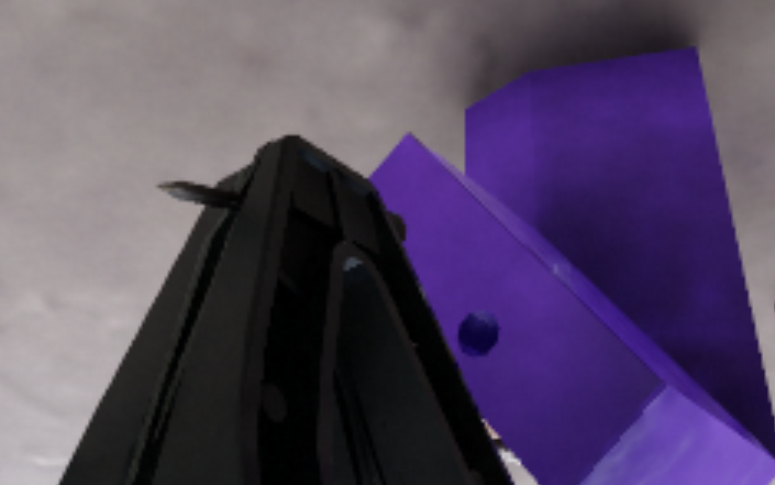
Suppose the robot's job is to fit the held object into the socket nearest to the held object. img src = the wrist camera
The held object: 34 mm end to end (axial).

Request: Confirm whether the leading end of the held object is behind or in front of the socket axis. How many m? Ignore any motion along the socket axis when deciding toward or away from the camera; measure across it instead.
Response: in front, 0.0060 m
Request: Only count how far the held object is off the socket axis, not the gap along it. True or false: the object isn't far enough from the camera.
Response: True
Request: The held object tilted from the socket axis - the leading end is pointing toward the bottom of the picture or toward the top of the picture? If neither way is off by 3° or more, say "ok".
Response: up
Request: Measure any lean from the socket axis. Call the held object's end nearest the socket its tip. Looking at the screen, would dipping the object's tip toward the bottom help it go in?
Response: Yes
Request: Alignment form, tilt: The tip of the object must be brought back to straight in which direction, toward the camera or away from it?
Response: The tip must be brought back 9° toward the camera.
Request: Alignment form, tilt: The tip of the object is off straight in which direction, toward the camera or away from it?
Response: The tip is off straight by 9° away from the camera.
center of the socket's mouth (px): (478, 333)
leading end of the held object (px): (389, 232)
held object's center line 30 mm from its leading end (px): (188, 191)
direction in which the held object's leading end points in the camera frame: [0.55, 0.23, 0.81]
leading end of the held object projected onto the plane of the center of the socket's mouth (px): (531, 325)
